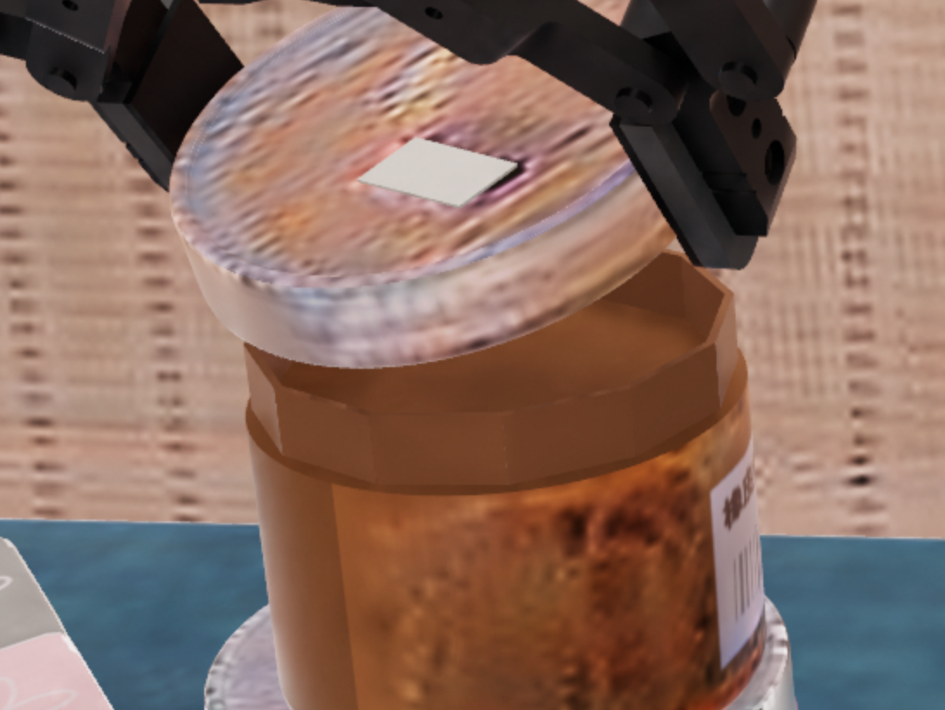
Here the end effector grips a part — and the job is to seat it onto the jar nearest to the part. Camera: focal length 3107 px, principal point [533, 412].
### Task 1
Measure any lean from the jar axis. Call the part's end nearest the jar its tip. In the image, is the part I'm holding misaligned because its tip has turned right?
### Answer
Yes

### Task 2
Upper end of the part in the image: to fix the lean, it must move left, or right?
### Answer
right

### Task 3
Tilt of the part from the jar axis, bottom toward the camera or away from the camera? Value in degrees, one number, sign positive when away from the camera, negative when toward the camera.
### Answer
14

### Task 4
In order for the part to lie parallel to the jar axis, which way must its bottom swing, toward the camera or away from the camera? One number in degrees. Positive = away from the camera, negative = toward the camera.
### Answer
-14

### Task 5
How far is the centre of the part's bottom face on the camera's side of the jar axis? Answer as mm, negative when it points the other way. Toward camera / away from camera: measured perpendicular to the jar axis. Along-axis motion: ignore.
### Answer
3.6

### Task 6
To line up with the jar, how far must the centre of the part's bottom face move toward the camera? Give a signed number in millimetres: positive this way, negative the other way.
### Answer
-3.6

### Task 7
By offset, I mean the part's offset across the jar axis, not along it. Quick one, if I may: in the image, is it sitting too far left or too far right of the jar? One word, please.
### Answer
left

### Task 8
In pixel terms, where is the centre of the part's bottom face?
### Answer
[459, 191]

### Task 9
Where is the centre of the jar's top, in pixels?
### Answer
[489, 318]

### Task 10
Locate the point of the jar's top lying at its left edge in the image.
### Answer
[244, 343]

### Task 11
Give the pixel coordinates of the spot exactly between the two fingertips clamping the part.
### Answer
[499, 222]

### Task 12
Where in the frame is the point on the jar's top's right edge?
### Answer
[733, 293]

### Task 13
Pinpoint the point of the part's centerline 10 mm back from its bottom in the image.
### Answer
[440, 138]

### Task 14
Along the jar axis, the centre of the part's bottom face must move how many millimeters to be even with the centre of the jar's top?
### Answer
22.6 mm

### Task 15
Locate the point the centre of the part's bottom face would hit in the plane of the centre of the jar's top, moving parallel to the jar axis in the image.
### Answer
[474, 328]
